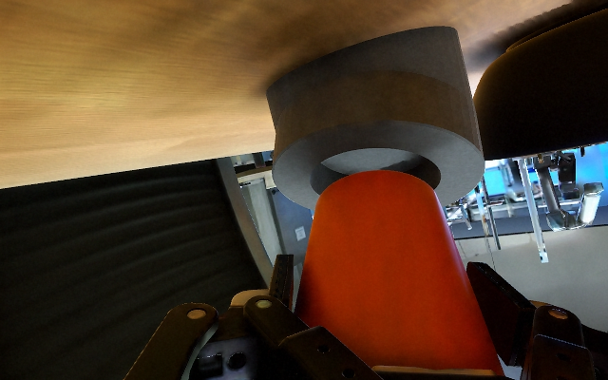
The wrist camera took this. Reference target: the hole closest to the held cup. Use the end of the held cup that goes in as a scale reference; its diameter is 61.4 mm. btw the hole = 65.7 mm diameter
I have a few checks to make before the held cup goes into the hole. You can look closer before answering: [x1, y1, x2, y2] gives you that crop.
[250, 30, 600, 380]
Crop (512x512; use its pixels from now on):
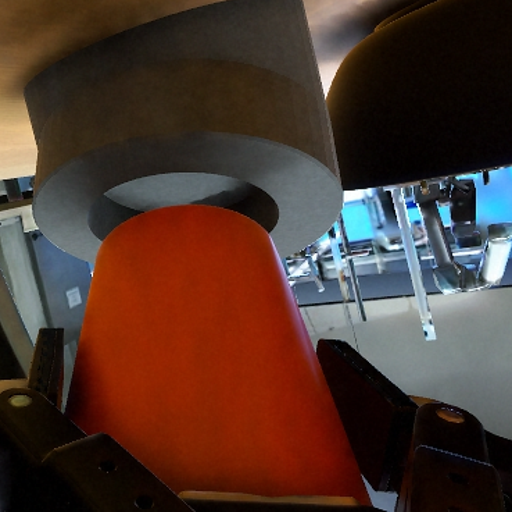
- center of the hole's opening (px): (180, 222)
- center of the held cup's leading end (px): (183, 254)
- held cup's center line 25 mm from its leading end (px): (188, 323)
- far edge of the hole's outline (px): (181, 259)
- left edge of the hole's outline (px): (88, 225)
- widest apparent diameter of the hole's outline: 192 px
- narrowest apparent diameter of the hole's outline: 87 px
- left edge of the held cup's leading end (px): (101, 257)
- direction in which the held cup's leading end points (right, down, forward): [0.05, -0.80, 0.59]
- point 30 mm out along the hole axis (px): (182, 304)
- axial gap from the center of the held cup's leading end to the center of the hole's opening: 15 mm
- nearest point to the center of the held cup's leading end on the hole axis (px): (181, 263)
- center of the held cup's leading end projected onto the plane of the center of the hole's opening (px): (182, 212)
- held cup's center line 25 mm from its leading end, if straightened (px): (185, 328)
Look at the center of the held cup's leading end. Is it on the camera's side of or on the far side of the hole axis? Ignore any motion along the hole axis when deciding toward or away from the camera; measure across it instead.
camera's side
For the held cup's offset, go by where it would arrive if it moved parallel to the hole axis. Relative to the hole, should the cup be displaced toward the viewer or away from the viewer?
Away from the viewer
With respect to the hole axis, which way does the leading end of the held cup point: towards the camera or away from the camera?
away
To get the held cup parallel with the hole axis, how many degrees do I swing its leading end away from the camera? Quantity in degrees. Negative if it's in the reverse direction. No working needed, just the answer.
-11
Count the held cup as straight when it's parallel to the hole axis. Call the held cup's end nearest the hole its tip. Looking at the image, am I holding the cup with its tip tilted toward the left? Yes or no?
Yes
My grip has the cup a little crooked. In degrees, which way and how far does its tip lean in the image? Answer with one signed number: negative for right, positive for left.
2°
